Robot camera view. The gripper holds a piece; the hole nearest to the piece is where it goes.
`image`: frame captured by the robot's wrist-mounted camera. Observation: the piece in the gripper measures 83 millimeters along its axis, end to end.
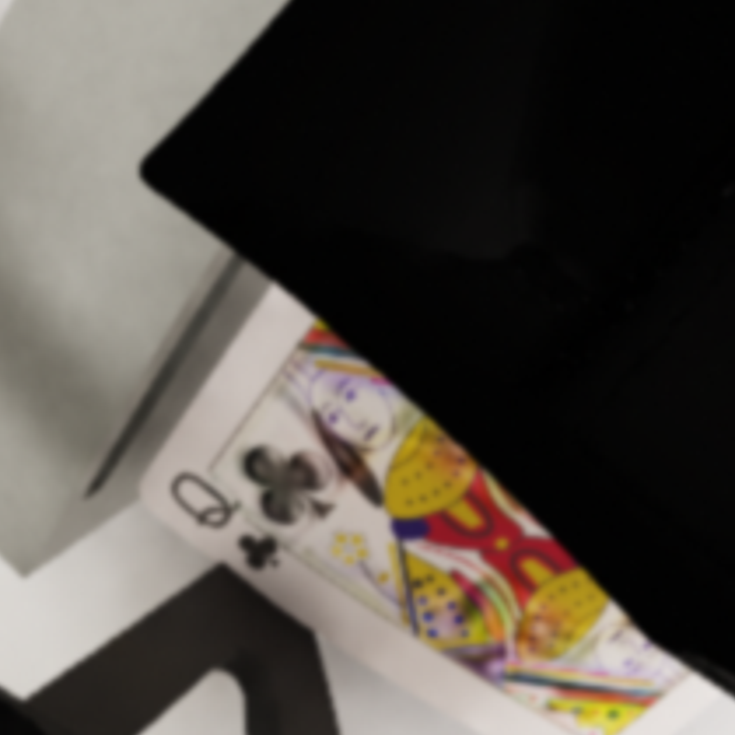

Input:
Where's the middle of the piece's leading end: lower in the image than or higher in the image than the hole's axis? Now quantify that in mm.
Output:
0 mm

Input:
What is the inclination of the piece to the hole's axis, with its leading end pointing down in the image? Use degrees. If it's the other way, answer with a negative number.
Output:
2

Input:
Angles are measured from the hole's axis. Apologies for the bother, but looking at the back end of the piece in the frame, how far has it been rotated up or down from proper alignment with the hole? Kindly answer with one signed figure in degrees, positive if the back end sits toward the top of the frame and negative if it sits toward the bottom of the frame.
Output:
+2°

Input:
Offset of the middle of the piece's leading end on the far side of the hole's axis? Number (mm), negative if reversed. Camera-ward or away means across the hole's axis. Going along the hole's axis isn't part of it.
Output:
5

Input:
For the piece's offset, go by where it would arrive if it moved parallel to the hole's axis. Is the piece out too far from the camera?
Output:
Yes

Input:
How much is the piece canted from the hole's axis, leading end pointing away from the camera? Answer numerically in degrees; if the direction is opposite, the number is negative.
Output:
-7

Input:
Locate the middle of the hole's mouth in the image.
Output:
(202, 316)

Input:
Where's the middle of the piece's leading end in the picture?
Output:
(231, 344)

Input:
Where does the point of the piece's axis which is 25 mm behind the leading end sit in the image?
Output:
(396, 466)

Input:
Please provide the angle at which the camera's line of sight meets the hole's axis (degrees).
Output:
74

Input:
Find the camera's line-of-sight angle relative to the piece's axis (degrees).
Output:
84

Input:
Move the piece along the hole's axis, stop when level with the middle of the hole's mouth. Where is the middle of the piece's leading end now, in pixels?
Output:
(210, 326)

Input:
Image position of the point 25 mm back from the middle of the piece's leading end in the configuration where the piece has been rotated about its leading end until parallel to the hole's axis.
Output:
(394, 473)

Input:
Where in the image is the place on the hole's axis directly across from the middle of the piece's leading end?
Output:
(225, 335)

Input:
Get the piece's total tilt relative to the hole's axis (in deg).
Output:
7
